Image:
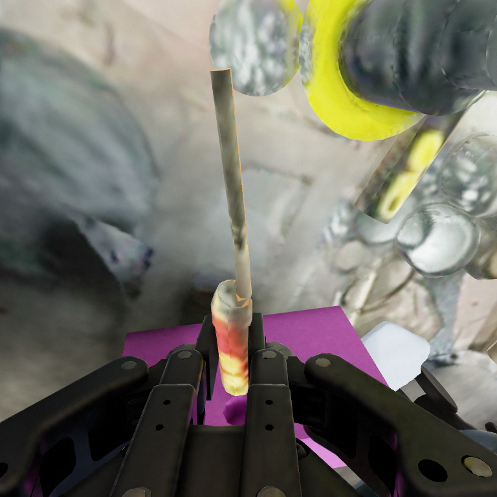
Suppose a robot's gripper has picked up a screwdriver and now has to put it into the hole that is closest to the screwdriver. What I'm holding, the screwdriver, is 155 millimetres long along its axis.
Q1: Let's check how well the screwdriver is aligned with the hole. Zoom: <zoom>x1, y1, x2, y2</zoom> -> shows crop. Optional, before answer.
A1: <zoom>130, 307, 320, 497</zoom>
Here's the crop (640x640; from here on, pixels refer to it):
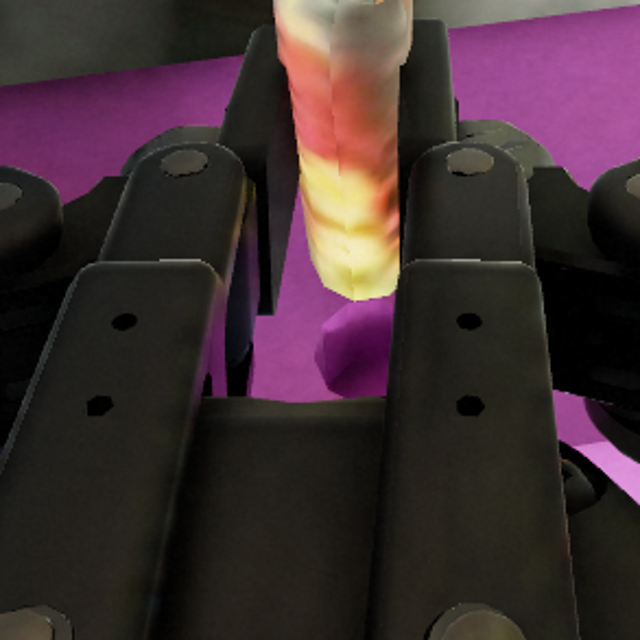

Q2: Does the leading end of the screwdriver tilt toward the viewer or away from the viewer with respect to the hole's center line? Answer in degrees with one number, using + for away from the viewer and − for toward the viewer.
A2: +8

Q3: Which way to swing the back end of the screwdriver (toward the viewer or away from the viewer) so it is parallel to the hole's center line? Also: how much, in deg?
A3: away, 8°

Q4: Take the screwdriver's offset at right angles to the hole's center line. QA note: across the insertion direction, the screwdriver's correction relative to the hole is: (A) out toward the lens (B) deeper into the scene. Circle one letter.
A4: A

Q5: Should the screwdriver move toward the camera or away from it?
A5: toward

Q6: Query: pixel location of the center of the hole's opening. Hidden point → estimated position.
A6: [370, 349]

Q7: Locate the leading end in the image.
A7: [364, 249]

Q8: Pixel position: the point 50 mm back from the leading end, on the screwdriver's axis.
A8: [344, 56]

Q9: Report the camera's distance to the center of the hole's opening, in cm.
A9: 21.7 cm

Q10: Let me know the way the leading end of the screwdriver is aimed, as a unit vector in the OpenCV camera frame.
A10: [0.04, 0.78, 0.62]

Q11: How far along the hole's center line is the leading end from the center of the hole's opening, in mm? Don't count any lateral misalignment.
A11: 23.8 mm

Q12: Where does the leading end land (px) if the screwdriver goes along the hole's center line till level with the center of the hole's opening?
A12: [371, 338]
